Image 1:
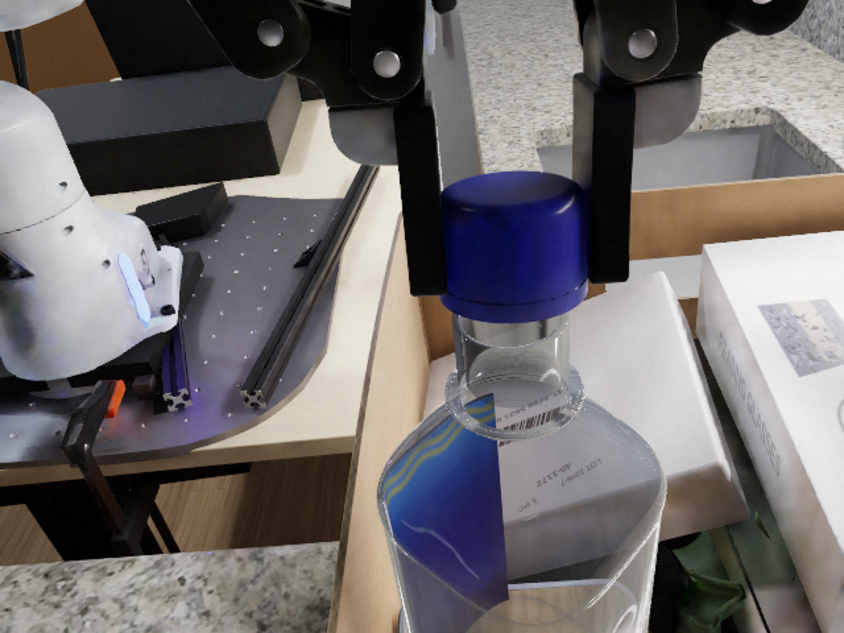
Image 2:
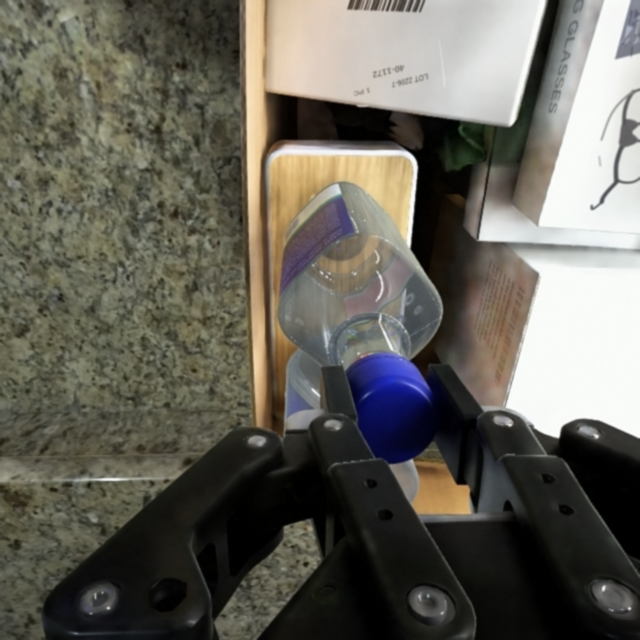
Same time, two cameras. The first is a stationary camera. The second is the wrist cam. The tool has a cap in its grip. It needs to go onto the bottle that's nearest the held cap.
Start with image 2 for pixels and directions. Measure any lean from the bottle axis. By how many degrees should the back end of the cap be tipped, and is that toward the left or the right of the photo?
4°, toward the left.
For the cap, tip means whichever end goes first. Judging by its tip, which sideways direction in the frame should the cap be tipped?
Right
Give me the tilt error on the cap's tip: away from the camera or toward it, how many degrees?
Away from the camera, 9°
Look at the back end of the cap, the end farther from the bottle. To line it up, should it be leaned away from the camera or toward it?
Away
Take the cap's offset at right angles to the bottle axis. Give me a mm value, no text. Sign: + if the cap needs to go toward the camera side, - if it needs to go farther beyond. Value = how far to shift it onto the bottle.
1.7
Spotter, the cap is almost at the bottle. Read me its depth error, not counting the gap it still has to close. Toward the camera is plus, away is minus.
-1.7 mm
